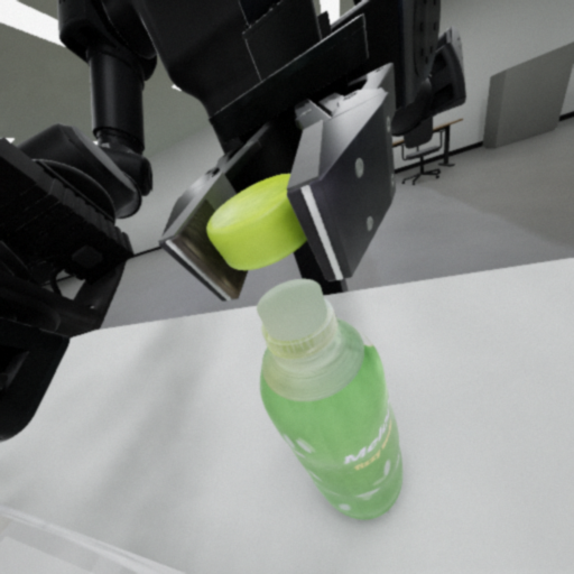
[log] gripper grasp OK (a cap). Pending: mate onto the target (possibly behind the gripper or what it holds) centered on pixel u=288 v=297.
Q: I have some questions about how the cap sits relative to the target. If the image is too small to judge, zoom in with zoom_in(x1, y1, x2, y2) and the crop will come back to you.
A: zoom_in(130, 140, 360, 370)
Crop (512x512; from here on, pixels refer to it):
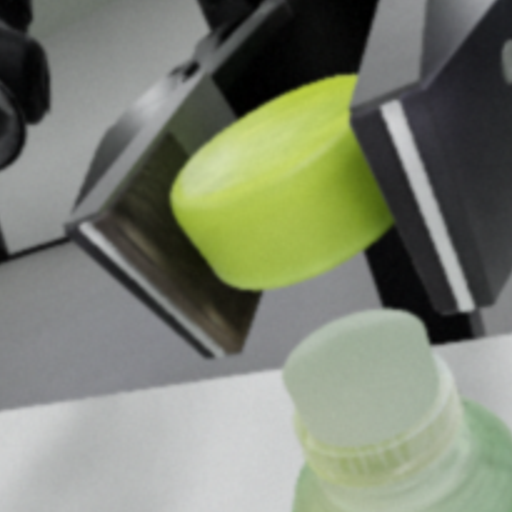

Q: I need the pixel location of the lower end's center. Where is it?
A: (311,211)

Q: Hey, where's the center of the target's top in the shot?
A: (352,350)

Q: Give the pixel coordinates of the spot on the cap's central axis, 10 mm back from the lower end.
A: (275,145)

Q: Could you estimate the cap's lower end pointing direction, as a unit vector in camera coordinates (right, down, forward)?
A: [0.40, 0.66, 0.64]

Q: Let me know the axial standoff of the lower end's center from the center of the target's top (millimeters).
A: 25.6

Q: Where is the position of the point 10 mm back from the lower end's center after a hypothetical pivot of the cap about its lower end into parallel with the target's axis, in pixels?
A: (283,137)

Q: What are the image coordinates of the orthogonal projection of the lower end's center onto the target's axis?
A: (296,210)

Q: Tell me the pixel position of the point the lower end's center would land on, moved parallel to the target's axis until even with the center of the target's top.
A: (368,358)

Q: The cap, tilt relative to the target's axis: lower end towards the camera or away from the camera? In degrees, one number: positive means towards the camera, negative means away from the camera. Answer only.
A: -11.7

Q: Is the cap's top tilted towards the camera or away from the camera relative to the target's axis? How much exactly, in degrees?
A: 11.7 degrees towards

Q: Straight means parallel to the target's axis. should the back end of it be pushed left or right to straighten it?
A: right

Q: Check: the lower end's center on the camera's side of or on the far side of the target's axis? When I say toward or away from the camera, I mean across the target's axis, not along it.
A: camera's side
